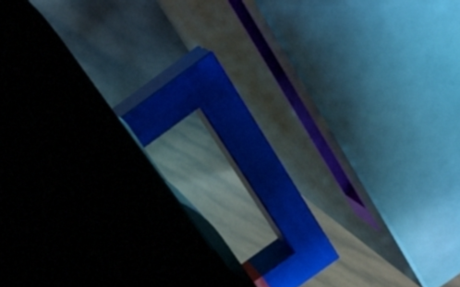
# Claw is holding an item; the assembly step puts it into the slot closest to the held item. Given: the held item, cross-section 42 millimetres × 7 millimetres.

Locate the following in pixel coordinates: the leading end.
(272, 155)
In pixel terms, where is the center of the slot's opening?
(296, 103)
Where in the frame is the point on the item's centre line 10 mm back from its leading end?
(221, 192)
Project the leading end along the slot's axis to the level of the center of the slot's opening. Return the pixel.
(316, 123)
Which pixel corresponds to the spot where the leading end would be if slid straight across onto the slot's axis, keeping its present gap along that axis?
(253, 134)
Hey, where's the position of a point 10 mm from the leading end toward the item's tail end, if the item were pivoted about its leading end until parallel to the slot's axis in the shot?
(221, 192)
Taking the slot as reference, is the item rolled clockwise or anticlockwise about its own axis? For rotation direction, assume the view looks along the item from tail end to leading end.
Clockwise
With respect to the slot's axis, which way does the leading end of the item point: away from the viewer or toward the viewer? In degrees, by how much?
1° away
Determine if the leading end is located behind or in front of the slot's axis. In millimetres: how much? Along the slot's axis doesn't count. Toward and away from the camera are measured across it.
3 mm in front
